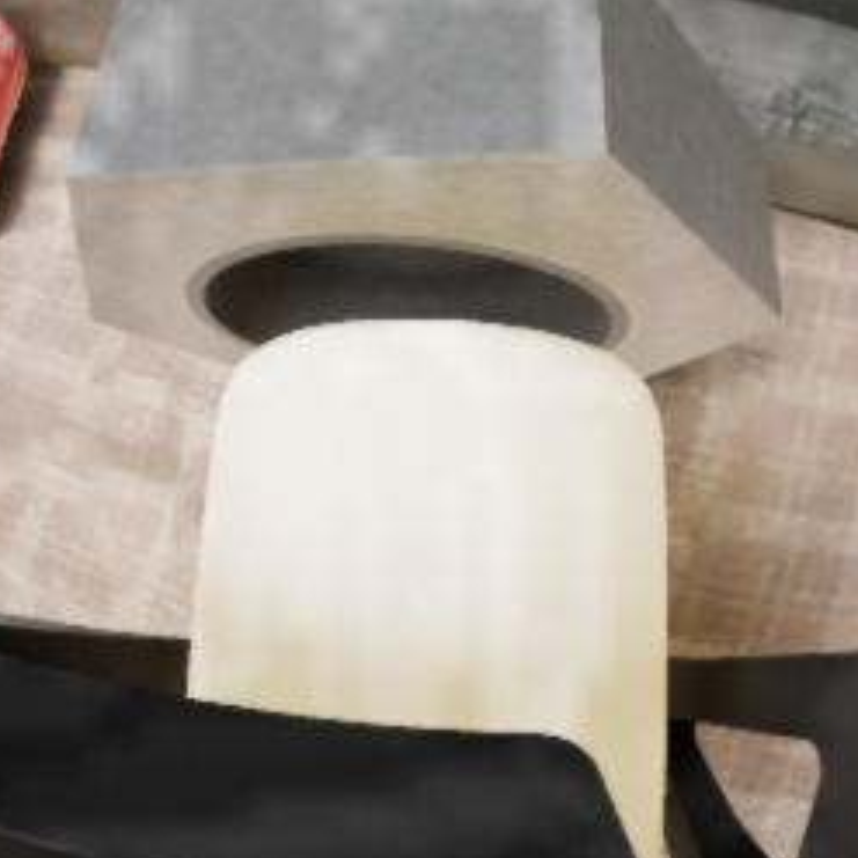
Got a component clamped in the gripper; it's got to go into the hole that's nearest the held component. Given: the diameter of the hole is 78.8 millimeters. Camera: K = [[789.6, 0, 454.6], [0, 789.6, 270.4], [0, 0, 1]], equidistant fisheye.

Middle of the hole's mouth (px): [406, 327]
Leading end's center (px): [441, 381]
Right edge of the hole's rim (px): [606, 339]
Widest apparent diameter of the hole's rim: 411 px
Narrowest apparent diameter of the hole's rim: 132 px
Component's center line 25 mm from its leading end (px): [434, 528]
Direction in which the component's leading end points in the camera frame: [0.04, -0.91, 0.41]
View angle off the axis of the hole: 72 degrees
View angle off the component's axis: 74 degrees
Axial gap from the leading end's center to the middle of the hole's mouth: 14.2 mm
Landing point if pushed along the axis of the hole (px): [446, 302]
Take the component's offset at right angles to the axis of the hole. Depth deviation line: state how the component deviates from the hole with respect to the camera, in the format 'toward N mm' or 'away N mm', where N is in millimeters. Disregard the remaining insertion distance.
toward 15.7 mm
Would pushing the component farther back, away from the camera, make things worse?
No
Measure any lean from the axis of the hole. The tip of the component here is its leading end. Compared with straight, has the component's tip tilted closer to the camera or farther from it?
Farther from the camera.
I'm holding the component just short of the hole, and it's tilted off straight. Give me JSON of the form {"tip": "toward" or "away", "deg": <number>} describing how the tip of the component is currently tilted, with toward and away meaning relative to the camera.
{"tip": "away", "deg": 2}
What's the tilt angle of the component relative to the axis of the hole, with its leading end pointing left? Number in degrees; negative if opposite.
0
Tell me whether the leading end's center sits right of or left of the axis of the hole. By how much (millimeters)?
7.0 mm right
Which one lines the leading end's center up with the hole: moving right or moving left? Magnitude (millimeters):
7.0 mm left
